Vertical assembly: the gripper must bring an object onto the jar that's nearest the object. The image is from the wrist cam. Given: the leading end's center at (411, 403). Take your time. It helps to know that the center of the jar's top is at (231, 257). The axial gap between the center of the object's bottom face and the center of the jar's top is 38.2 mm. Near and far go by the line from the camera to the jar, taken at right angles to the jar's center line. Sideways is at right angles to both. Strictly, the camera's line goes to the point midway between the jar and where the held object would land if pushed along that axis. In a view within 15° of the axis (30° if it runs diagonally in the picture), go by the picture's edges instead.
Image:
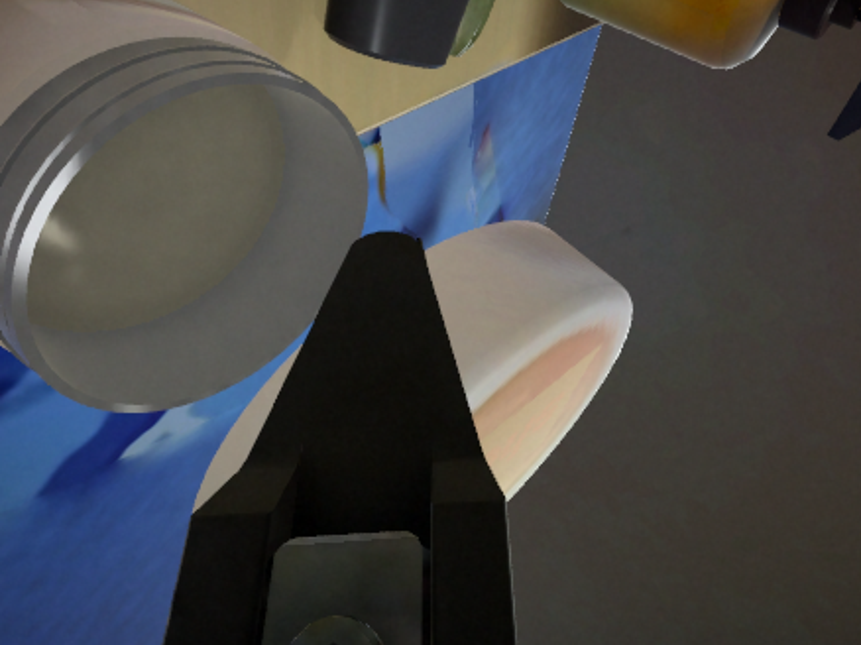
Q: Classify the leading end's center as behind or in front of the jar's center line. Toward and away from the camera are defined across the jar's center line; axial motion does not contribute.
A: Behind

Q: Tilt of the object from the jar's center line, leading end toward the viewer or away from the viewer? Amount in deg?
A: 0°

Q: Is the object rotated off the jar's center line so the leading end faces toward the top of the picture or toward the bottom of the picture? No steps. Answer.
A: Up

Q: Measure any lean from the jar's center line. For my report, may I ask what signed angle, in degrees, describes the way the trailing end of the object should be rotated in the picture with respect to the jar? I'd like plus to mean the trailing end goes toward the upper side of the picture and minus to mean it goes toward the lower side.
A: +8°

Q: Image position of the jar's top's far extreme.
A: (313, 321)

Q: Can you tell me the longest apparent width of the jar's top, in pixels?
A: 402

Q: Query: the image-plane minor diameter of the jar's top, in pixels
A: 283

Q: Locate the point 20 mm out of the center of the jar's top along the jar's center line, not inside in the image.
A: (313, 320)

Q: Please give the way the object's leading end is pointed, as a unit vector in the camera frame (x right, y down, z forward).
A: [-0.70, -0.61, 0.37]

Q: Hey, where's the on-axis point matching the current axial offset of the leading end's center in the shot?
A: (399, 386)

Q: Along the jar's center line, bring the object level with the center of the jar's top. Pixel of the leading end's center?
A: (253, 280)
